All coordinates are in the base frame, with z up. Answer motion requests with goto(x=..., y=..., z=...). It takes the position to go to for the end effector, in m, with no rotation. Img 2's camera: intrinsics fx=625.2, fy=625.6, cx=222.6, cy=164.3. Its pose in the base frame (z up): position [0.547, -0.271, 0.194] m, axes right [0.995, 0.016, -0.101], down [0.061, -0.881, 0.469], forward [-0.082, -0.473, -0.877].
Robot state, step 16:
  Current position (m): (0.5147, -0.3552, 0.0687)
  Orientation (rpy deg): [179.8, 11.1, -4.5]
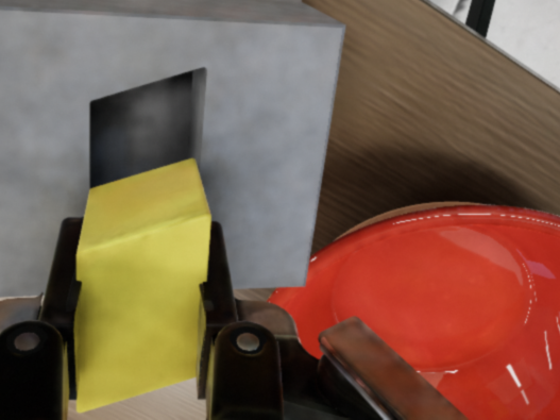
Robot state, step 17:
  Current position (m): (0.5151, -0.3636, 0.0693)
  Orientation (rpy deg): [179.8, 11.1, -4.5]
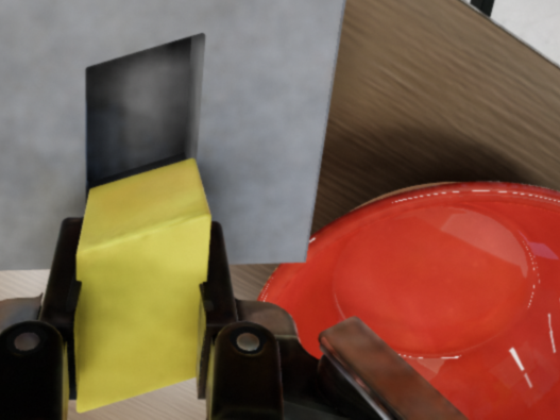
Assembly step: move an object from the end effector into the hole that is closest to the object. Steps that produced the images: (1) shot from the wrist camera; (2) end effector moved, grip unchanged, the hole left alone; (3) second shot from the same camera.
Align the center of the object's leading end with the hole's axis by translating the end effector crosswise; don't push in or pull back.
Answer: goto(x=0.5167, y=-0.3331, z=0.0659)
